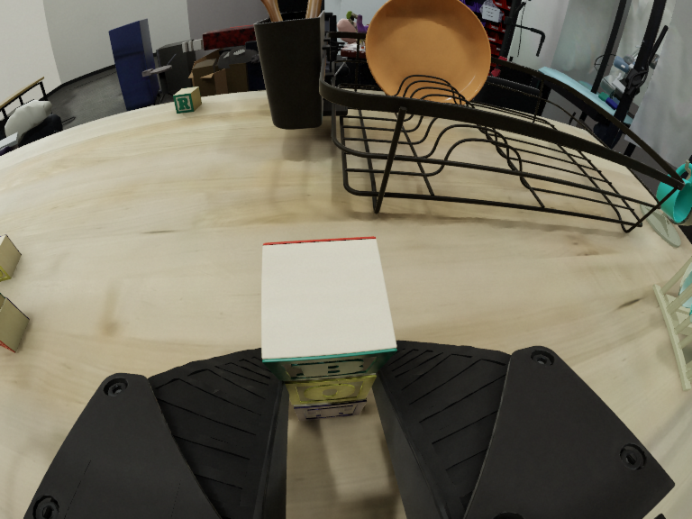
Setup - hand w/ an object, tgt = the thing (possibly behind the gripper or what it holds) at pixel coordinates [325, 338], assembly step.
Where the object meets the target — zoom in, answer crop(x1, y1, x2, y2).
crop(230, 220, 440, 430)
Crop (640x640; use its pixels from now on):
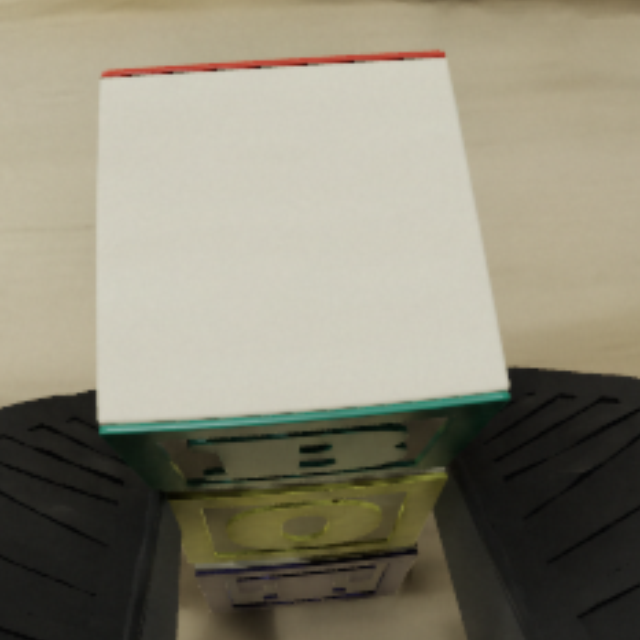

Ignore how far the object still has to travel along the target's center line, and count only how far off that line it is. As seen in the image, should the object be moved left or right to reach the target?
Right

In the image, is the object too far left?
Yes

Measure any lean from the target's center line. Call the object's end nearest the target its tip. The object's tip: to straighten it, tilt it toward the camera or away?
Toward, by 10°.

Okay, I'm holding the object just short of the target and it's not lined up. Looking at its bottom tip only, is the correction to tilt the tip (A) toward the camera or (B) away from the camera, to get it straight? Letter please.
A

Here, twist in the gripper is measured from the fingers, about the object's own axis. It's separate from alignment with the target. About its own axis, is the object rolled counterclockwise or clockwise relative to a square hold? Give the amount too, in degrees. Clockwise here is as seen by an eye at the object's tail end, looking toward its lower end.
Counterclockwise, 1°
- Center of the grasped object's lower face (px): (287, 340)
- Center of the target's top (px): (293, 360)
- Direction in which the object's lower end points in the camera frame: [-0.07, 0.51, 0.86]
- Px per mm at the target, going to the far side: 8.3
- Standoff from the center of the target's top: 4.8 mm
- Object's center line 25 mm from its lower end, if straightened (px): (289, 200)
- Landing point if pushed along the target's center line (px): (287, 359)
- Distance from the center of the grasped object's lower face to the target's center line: 0.7 mm
